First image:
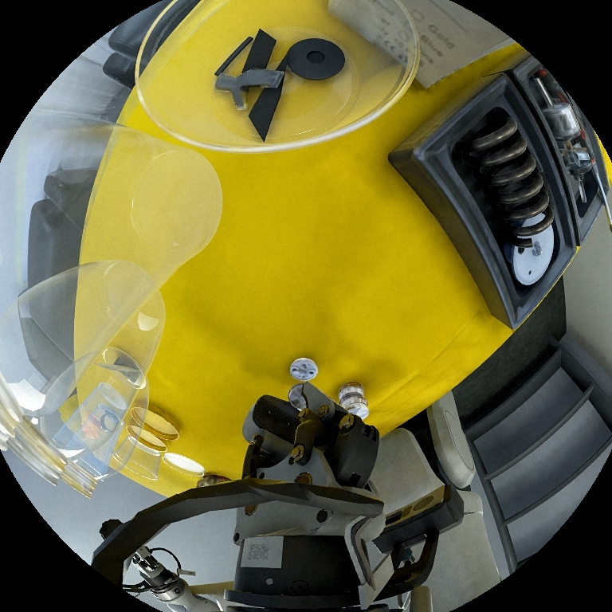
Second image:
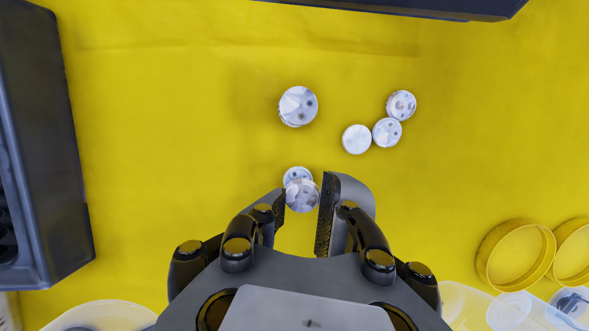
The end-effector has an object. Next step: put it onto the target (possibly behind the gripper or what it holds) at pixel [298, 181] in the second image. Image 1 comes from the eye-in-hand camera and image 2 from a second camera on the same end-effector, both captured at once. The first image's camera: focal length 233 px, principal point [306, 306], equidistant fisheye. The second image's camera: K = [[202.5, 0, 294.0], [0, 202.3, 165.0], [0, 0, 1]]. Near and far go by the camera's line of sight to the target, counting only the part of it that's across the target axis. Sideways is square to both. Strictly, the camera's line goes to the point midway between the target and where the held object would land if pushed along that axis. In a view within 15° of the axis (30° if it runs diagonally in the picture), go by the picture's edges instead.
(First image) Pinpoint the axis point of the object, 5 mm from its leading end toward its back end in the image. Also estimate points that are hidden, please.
[303, 398]
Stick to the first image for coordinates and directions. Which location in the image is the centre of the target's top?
[303, 371]
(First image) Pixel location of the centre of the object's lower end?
[303, 394]
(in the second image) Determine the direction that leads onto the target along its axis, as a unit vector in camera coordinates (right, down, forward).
[-0.12, -0.22, 0.97]
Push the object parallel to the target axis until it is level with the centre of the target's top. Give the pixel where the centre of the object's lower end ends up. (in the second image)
[296, 182]
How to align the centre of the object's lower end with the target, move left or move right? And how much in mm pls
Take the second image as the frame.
Right, 1.5 mm
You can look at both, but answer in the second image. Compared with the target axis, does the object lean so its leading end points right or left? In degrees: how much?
Right, 10.2°
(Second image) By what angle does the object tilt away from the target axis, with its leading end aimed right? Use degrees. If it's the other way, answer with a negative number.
10.2
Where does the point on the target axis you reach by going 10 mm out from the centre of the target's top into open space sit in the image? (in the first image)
[303, 379]
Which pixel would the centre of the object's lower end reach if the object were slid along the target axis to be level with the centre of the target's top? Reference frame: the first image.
[303, 370]
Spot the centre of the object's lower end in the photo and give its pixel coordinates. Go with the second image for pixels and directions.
[301, 194]
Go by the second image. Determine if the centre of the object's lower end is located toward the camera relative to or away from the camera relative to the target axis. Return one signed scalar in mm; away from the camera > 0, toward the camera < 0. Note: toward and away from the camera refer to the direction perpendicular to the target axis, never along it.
0.3
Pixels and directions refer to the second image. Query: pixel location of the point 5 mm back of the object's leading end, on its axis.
[301, 197]
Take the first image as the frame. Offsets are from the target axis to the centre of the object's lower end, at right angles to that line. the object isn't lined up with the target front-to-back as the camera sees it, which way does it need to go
back, away from the camera
